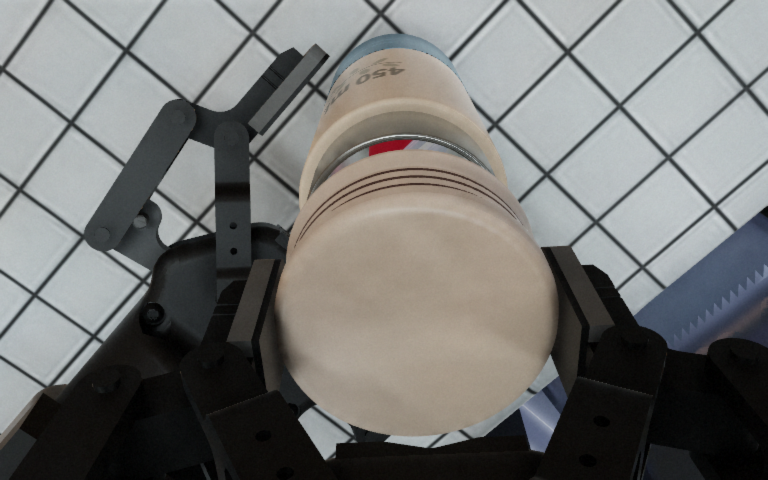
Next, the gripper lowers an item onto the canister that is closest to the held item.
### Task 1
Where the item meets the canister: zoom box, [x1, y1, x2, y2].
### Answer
[180, 0, 560, 380]
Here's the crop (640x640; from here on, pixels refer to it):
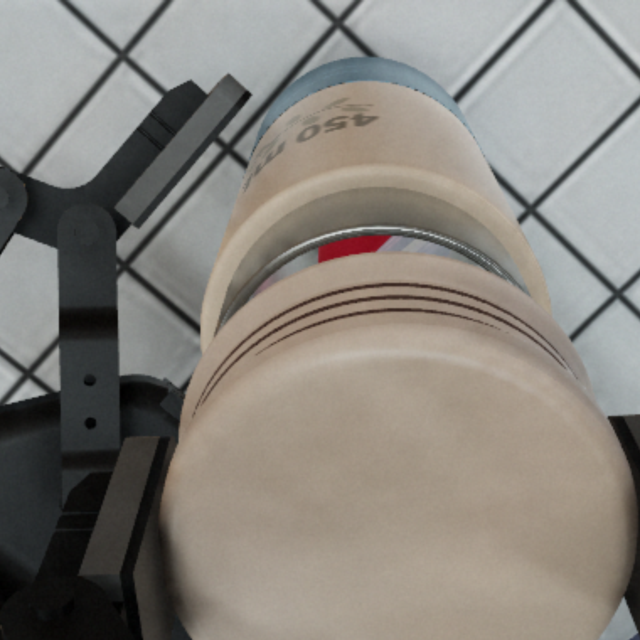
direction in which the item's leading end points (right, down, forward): [-0.02, -0.45, 0.89]
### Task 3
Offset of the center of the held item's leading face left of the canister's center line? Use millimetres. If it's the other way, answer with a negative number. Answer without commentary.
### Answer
-1
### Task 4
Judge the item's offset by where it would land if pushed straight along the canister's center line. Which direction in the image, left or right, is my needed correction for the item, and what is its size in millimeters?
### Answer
Left, 1 mm
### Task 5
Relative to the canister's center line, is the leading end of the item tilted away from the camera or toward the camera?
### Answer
toward
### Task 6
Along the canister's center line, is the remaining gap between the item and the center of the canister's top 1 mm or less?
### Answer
no
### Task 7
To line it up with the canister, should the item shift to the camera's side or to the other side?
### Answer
the camera's side
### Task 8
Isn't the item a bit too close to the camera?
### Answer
No
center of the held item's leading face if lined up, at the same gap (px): [382, 421]
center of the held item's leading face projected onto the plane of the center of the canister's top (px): [386, 419]
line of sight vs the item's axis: 29.0 deg
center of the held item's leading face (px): [388, 447]
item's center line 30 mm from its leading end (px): [399, 556]
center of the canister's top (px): [380, 394]
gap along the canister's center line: 11 mm
